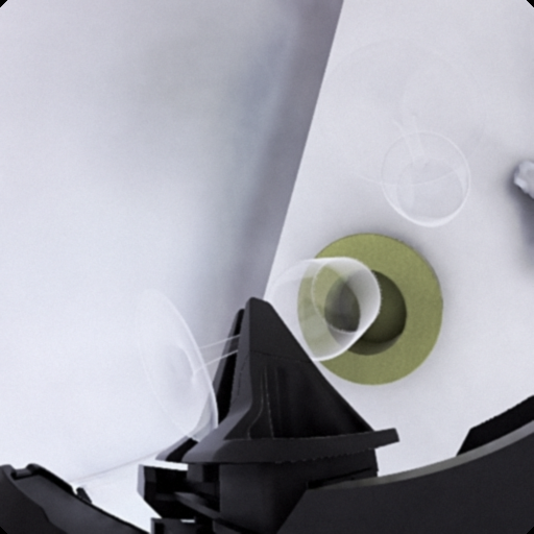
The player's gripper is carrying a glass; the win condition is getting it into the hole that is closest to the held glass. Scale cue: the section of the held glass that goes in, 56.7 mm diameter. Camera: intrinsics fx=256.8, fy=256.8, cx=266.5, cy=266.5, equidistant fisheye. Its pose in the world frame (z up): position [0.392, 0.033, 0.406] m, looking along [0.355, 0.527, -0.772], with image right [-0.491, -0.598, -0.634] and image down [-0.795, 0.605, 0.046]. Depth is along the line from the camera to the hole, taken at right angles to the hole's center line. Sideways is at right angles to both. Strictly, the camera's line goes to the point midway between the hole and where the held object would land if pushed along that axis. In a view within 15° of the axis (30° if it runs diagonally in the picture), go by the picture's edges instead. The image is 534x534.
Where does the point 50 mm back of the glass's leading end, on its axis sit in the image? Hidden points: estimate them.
(304, 314)
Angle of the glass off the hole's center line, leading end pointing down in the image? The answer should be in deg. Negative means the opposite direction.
-2
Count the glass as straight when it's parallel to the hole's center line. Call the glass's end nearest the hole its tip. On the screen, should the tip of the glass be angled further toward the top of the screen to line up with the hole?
No
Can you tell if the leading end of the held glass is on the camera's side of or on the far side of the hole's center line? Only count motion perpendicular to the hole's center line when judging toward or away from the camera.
far side
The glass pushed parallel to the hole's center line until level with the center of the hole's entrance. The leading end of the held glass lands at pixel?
(348, 294)
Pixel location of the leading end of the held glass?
(345, 295)
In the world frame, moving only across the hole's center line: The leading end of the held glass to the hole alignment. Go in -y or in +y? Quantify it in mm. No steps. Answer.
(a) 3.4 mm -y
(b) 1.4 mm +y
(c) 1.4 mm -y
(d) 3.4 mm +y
c
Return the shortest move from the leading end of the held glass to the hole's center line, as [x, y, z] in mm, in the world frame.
[-17.4, -1.4, 0.0]
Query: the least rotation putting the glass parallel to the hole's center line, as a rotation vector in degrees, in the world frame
[6, 1, 0]
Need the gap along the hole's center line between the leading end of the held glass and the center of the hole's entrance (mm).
5.3 mm
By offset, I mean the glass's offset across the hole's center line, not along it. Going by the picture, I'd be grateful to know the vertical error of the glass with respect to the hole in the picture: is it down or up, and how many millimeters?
Up, 17.0 mm
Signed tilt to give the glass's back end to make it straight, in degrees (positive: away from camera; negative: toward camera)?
-5°
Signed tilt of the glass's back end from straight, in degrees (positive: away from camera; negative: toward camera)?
+5°
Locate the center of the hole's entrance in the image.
(363, 313)
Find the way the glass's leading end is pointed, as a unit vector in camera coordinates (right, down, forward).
[0.68, -0.12, 0.72]
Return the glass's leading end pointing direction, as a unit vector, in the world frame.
[0.01, -0.10, -1.00]
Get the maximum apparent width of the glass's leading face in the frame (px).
76 px
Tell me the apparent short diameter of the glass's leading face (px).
67 px
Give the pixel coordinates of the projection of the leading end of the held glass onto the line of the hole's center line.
(360, 315)
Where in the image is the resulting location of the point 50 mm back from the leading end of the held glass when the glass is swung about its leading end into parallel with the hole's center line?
(310, 308)
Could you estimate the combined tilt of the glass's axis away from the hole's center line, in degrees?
6°
